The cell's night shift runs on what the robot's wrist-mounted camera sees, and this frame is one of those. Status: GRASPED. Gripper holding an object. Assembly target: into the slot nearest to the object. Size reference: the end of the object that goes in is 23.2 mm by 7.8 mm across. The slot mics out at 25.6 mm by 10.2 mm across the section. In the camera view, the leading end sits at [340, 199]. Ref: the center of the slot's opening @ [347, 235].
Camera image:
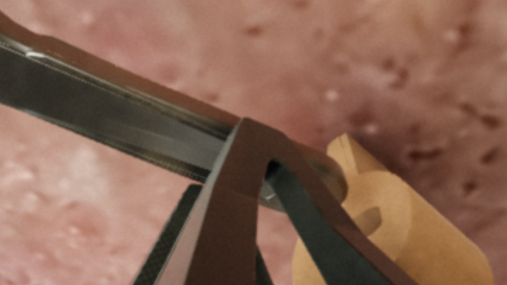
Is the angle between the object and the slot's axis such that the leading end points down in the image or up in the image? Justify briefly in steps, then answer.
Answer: Leading end at [340, 199]
50 mm back along its center line: [193, 138]
If it were straight, that would be at [215, 97]
The difference has a component of 46.1 px down in the image
At about 3.83 px/mm, that's 46.1 / 3.83 = 12.0 mm
Its back end leans asin(12.0 / 50) = 14° that way, so its leading end points up in the image
=> Up
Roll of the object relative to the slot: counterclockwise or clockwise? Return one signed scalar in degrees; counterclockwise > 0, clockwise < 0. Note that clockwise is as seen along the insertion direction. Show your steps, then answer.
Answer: Across its leading end, its midline runs from [330, 207] to [350, 190]
Matched to the slot, that would run from [330, 207] to [350, 189]
So it's rolled about 1° clockwise
=> -1
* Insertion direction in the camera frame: [0.71, 0.59, 0.38]
